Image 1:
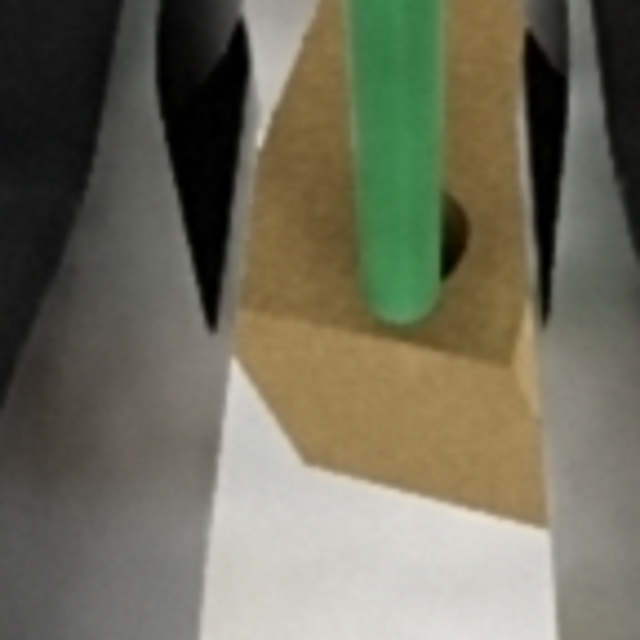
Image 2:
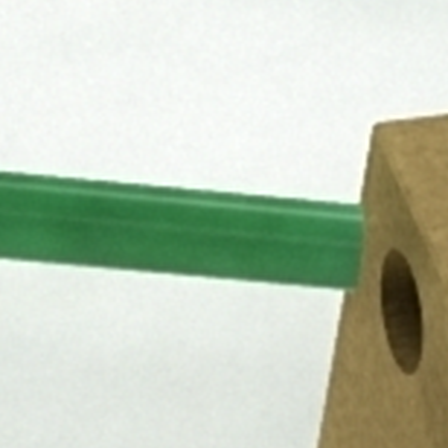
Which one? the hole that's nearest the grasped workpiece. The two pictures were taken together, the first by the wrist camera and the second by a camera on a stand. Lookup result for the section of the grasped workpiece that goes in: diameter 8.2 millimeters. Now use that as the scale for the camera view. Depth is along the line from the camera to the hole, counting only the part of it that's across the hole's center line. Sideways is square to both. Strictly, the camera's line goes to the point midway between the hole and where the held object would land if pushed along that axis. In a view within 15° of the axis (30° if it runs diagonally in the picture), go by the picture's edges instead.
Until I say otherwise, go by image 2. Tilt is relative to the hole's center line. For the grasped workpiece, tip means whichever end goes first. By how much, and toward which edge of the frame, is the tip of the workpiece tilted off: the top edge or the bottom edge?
12° toward the bottom edge

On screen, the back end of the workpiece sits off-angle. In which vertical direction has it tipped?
Up

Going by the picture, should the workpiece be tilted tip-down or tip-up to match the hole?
tip-up

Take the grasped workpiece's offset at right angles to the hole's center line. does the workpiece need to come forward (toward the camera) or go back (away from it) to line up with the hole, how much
back, 4.1 mm

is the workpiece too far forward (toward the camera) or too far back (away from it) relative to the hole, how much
too far forward, 4.1 mm

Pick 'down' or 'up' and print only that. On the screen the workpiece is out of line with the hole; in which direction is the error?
up

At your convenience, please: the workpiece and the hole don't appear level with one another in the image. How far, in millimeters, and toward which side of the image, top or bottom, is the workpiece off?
Toward the top, 6.4 mm

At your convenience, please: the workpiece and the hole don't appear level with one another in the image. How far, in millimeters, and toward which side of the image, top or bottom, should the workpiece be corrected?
Toward the bottom, 6.4 mm

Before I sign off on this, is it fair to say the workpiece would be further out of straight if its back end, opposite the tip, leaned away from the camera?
Yes

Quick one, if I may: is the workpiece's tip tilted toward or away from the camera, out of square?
Toward
